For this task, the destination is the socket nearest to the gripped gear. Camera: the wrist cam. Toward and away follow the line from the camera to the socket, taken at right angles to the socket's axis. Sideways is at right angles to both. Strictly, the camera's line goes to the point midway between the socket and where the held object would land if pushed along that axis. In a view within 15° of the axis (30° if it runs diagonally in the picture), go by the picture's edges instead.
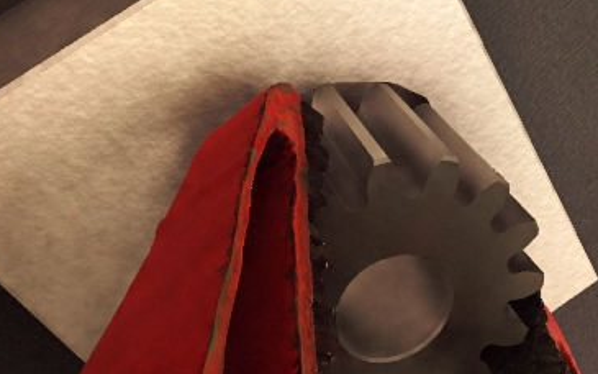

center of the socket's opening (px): (343, 214)
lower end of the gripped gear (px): (337, 210)
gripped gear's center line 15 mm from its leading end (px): (369, 264)
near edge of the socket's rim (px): (279, 103)
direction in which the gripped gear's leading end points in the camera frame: [-0.32, -0.34, 0.88]
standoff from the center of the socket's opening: 3 mm
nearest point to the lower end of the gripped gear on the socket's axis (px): (348, 222)
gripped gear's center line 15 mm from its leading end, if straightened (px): (371, 268)
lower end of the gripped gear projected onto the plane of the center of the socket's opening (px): (333, 202)
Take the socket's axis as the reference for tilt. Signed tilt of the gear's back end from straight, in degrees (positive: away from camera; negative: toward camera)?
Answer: -3°
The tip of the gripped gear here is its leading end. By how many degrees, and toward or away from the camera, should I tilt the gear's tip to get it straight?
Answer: 3 degrees, toward the camera.
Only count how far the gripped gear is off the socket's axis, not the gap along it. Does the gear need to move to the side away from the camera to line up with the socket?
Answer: Yes
